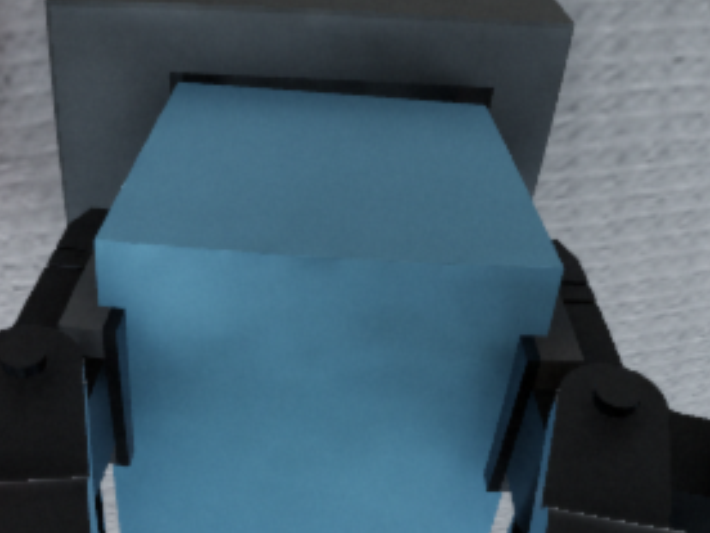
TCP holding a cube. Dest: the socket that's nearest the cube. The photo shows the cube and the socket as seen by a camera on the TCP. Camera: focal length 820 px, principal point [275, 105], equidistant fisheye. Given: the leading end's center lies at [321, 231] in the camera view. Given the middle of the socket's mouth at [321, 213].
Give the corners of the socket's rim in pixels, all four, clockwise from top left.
[169, 72], [494, 85], [442, 322], [175, 316]
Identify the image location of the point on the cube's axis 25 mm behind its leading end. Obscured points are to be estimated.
[318, 314]
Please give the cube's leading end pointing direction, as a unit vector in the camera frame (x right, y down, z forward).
[0.07, -0.34, 0.94]
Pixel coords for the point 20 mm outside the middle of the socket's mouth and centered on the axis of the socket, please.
[328, 288]
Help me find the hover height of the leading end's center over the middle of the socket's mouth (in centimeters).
0.6
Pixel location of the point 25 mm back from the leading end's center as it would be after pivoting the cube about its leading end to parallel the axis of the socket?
[330, 336]
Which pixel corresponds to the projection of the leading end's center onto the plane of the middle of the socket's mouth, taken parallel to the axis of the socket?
[319, 209]
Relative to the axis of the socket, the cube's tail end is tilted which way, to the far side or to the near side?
near side
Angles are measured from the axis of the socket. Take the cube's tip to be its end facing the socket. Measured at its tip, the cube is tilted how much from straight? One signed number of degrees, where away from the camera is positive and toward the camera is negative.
+10°
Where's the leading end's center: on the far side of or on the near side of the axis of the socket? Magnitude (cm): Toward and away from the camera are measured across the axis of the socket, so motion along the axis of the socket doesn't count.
0.1 cm to the near side
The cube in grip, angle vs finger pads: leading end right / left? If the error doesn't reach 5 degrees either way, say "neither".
neither
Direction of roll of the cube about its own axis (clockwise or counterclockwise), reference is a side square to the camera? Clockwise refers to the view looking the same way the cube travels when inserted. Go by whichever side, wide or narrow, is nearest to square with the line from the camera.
clockwise
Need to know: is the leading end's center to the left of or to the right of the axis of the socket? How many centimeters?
0.0 cm
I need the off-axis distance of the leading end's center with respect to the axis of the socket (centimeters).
0.1
